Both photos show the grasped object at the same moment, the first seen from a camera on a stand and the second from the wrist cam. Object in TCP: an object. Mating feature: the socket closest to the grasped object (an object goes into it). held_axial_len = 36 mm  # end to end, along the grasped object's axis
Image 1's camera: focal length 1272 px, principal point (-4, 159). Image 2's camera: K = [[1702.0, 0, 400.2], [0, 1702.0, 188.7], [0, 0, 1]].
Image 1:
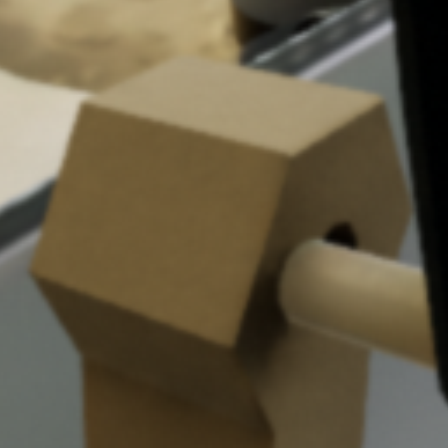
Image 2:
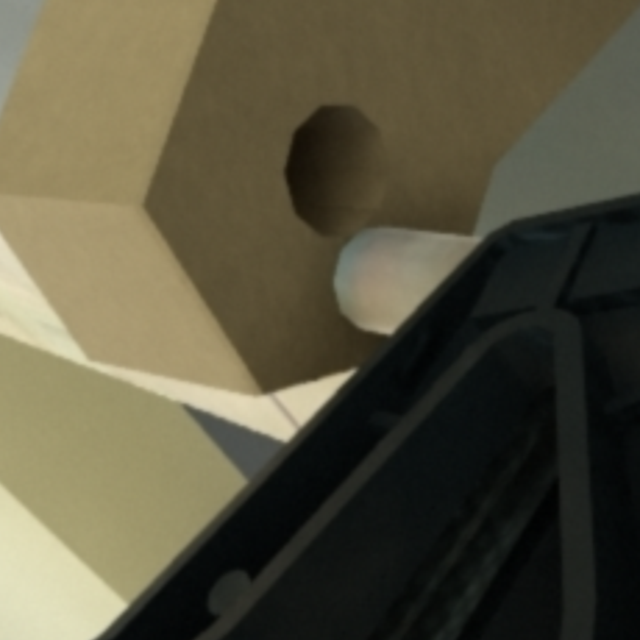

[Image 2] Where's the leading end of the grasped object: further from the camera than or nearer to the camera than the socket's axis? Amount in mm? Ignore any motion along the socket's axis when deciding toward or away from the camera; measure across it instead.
further, 3.1 mm
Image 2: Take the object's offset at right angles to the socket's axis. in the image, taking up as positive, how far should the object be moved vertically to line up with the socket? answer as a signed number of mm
+7.2 mm
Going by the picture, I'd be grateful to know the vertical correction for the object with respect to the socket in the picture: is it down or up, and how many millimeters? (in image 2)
Up, 7.2 mm
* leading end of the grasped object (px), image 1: (296, 278)
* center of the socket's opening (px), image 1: (331, 271)
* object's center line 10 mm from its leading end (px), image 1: (405, 312)
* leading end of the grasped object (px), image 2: (367, 276)
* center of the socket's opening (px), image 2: (338, 171)
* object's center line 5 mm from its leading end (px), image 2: (414, 284)
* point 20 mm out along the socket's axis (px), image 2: (548, 182)
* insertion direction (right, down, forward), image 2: [-0.67, -0.04, 0.74]
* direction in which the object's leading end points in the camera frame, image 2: [-0.66, -0.06, 0.75]
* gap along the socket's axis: 0.5 mm
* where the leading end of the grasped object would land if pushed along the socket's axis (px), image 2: (362, 276)
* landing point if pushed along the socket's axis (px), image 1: (290, 276)
